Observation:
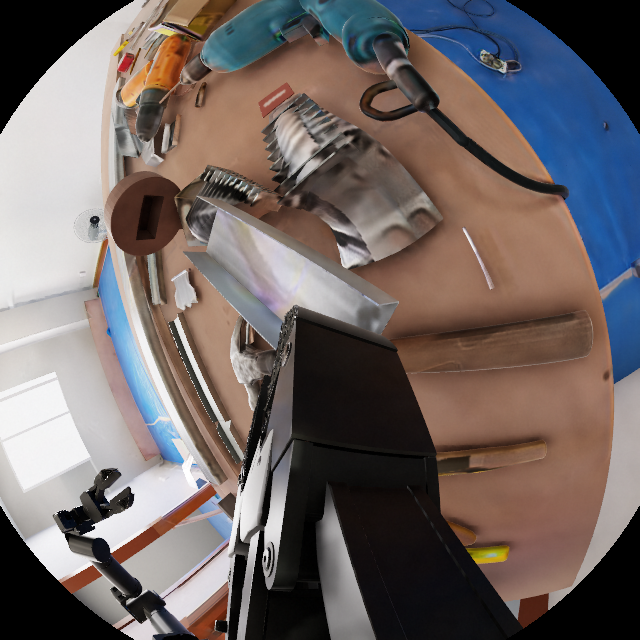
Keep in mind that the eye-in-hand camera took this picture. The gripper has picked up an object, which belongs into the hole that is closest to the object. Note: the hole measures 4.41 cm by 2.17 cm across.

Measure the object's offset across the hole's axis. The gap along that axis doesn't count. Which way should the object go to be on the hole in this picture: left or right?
left

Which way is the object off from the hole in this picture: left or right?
right

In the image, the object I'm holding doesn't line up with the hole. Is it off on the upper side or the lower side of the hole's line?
upper

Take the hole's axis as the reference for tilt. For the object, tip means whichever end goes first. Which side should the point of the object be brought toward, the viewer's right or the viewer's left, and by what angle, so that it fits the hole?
The viewer's left, 5°

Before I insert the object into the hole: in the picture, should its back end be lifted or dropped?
Dropped

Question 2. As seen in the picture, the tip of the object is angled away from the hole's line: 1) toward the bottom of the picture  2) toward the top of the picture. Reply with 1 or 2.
1

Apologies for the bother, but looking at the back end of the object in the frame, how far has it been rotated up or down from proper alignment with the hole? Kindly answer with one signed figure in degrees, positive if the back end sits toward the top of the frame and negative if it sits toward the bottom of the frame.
+9°
